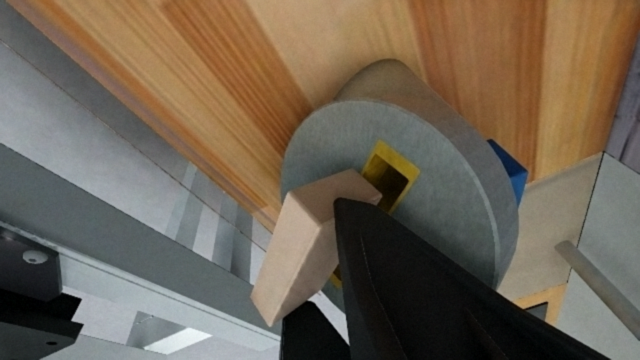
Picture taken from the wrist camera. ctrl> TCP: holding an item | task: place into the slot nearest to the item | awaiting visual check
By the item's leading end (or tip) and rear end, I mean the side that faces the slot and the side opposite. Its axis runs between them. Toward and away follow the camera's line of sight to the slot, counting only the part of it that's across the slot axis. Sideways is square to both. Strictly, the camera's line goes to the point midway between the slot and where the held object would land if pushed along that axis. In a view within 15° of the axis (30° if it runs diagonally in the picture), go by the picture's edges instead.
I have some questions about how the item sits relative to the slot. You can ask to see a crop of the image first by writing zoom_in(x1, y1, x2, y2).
zoom_in(200, 70, 430, 300)
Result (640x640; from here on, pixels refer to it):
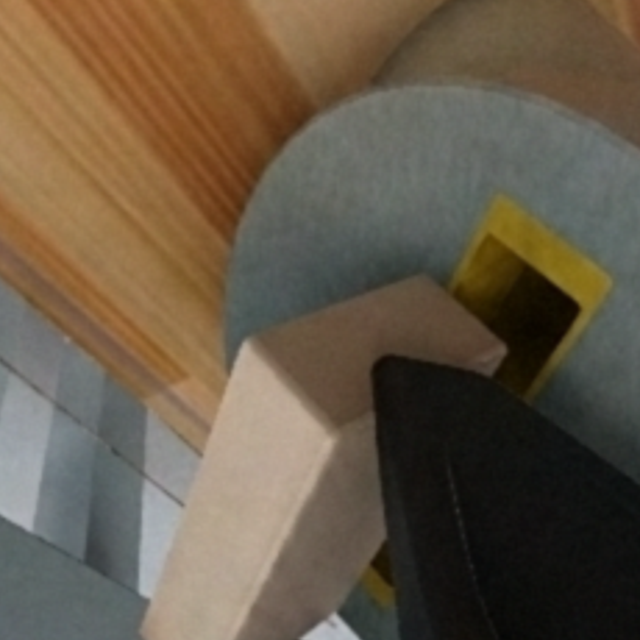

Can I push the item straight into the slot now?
No. Shift the item 5.4 mm nearer to the camera. Then guide it straight in.

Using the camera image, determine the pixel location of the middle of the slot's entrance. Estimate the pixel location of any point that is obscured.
(432, 435)

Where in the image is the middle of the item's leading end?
(377, 464)

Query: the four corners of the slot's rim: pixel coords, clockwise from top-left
(487, 230), (585, 308), (391, 590), (331, 519)

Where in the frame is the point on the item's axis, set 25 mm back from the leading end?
(235, 548)

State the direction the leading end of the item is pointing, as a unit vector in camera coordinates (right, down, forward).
[0.70, -0.25, 0.67]

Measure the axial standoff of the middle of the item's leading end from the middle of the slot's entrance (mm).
6.6 mm

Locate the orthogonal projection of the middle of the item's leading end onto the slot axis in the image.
(401, 453)

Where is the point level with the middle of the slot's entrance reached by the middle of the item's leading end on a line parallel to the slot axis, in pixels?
(408, 446)

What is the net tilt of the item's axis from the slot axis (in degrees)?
0.3°
